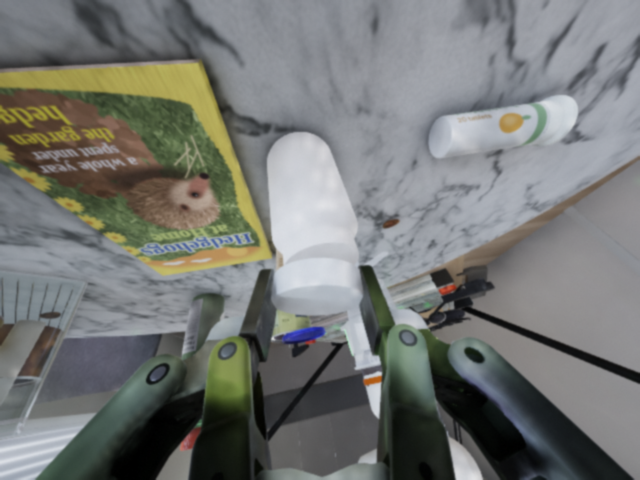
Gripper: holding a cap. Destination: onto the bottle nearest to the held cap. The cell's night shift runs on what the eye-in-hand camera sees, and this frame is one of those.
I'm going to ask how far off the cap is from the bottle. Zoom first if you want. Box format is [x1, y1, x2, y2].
[250, 190, 420, 360]
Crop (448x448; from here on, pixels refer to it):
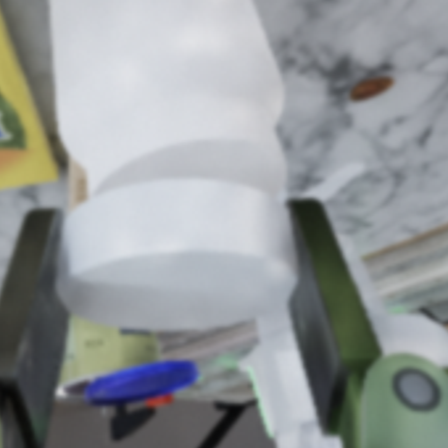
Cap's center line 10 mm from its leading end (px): (179, 283)
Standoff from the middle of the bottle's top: 6 mm
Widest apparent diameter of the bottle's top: 201 px
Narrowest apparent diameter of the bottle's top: 95 px
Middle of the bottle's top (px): (190, 196)
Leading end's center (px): (177, 235)

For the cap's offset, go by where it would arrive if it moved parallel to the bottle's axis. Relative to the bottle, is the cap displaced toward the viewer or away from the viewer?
Away from the viewer

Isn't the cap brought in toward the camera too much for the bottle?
No

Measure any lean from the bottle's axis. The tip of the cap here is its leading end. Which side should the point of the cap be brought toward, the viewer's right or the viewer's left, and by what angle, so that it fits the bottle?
The viewer's left, 8°

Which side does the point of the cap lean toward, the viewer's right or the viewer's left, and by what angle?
The viewer's right, 8°
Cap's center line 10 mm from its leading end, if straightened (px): (186, 282)
